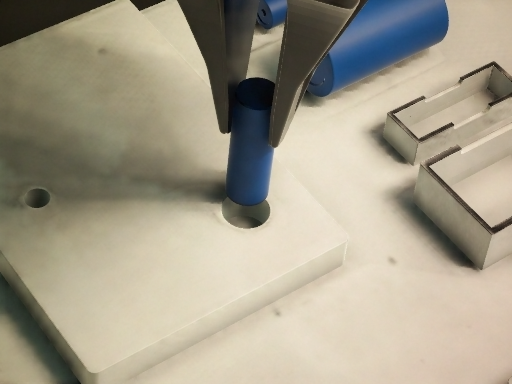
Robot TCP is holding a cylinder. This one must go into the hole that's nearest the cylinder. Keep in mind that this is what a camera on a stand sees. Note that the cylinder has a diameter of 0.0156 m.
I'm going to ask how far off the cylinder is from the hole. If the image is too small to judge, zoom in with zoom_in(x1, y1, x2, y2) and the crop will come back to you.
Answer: zoom_in(140, 40, 360, 260)
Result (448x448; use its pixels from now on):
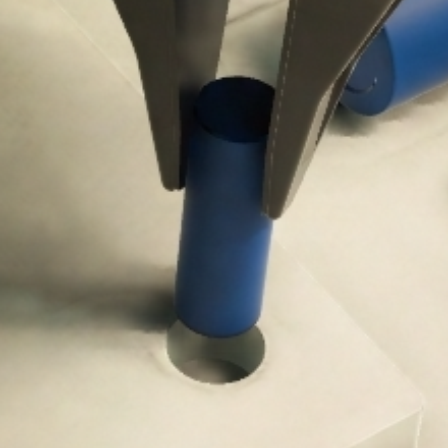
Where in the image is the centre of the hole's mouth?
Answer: [215, 345]
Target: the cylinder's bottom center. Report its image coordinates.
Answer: [217, 306]
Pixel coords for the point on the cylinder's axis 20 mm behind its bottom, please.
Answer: [226, 228]
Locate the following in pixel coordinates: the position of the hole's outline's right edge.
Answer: [265, 349]
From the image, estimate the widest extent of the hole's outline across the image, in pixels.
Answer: 98 px
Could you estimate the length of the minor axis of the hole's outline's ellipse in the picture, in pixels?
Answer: 75 px
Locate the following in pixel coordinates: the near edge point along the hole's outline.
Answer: [212, 383]
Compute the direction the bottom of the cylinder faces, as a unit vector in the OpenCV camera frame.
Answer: [-0.08, 0.66, 0.75]
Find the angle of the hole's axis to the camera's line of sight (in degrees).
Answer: 40 deg
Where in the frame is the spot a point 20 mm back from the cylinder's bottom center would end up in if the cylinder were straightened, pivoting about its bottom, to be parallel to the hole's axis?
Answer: [223, 229]
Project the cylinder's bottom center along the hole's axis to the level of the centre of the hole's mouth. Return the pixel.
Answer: [216, 312]
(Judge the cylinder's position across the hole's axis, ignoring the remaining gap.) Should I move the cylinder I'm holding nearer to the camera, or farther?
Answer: I should move it nearer.
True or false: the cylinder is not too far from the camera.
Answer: False
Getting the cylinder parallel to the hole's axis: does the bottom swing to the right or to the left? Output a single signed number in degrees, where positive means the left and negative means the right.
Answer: -1
